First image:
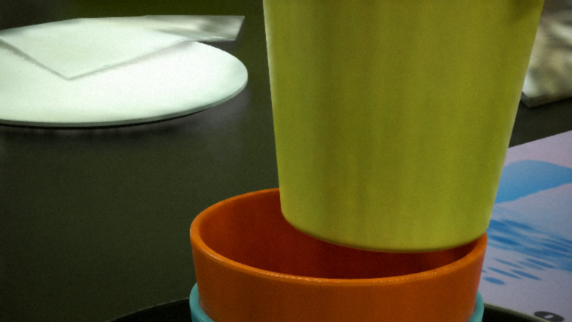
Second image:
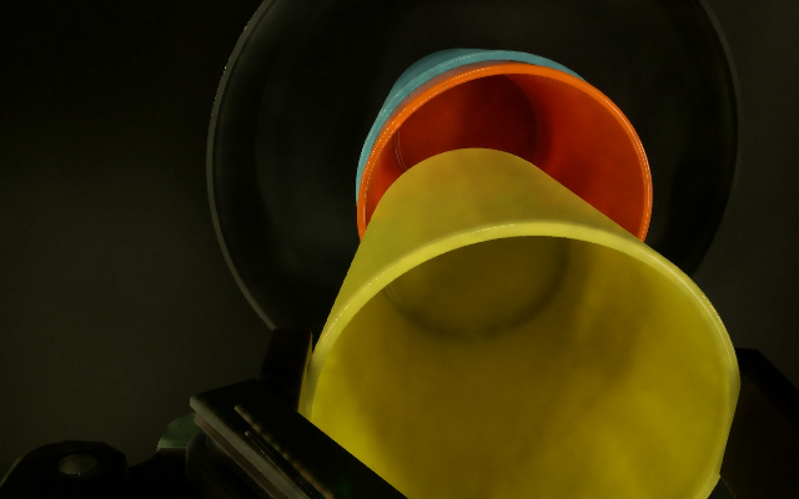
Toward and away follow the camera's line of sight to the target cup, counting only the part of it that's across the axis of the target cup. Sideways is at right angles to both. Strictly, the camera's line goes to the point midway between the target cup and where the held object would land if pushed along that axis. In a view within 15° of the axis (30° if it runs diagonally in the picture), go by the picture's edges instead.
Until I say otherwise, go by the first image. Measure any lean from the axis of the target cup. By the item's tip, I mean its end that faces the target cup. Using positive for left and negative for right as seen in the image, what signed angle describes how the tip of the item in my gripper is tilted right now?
2°
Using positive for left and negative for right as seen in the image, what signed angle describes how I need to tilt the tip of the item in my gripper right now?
-2°
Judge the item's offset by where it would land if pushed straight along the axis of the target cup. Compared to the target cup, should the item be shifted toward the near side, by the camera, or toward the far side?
Toward the near side, 4 mm.
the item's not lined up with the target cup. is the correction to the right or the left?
to the left
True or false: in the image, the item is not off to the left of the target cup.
True
